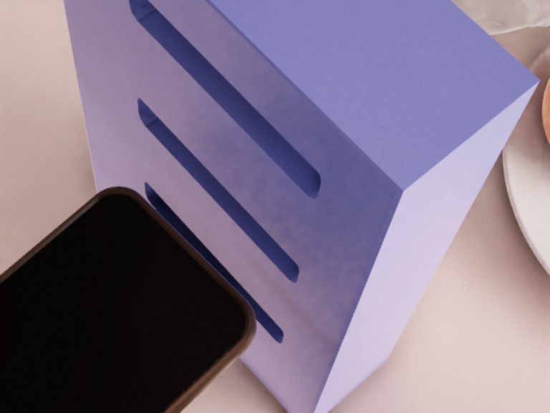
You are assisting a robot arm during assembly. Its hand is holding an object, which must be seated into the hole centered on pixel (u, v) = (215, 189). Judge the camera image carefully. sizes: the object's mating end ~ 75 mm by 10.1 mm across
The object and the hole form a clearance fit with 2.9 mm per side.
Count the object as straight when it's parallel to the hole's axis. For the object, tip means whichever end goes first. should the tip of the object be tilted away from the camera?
yes
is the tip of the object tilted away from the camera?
no
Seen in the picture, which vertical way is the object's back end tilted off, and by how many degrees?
Down, 4°
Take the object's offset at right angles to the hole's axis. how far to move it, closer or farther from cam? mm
closer, 19 mm
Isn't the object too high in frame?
No
